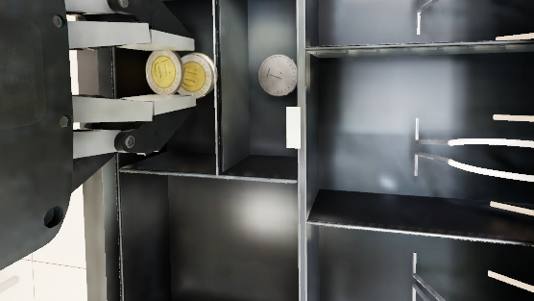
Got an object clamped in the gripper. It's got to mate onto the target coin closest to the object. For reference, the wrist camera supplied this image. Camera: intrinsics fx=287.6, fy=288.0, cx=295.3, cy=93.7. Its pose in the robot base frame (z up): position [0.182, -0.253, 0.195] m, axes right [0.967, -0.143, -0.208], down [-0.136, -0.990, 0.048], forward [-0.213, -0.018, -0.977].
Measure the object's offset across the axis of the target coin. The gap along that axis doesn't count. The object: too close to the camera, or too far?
Too far
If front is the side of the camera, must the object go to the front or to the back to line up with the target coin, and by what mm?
To the front, 9 mm.
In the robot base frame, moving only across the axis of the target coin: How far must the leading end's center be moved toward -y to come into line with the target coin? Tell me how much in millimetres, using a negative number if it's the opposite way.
4
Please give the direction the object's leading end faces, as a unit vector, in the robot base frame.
[0.18, 0.00, -0.98]
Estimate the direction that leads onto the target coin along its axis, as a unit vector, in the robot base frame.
[0.00, 0.00, -1.00]
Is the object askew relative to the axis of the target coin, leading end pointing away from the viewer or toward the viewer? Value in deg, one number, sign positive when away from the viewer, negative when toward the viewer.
-10
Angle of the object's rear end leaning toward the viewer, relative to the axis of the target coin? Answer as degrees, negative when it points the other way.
-10
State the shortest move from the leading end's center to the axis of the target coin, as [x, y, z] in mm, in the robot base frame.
[8.3, -3.9, 0.0]
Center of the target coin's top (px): (191, 76)
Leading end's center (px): (165, 71)
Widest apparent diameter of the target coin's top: 45 px
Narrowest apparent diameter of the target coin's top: 40 px
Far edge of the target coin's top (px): (171, 76)
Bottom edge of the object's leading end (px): (166, 95)
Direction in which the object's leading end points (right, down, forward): [0.38, -0.07, 0.92]
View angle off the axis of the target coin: 32 degrees
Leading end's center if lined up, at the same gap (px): (179, 76)
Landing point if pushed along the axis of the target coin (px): (178, 72)
